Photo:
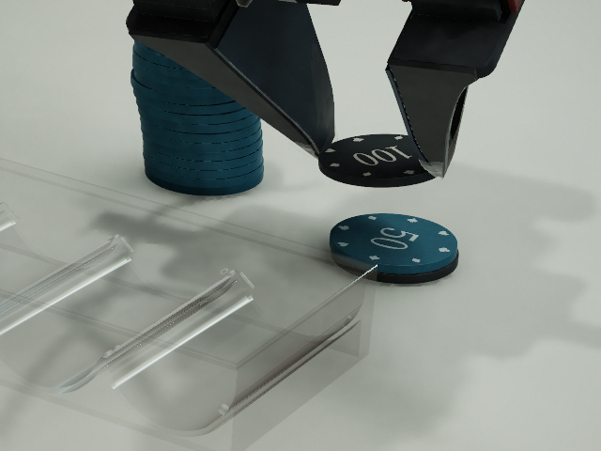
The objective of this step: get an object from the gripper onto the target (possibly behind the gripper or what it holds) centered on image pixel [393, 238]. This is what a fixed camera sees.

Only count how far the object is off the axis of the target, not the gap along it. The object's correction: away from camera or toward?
Toward the camera.

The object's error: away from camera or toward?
Away from the camera.

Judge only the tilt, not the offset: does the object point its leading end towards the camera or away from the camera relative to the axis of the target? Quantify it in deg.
towards, 1°

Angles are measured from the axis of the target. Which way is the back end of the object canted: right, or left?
It's canted left.

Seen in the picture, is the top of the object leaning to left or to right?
left
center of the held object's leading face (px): (383, 164)
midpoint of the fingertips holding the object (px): (385, 159)
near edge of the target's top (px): (391, 264)

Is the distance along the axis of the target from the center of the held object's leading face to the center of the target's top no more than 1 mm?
no
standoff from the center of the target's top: 23 mm
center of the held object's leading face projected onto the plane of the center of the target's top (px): (377, 235)
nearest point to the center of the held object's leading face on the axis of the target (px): (399, 167)
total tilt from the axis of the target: 5°
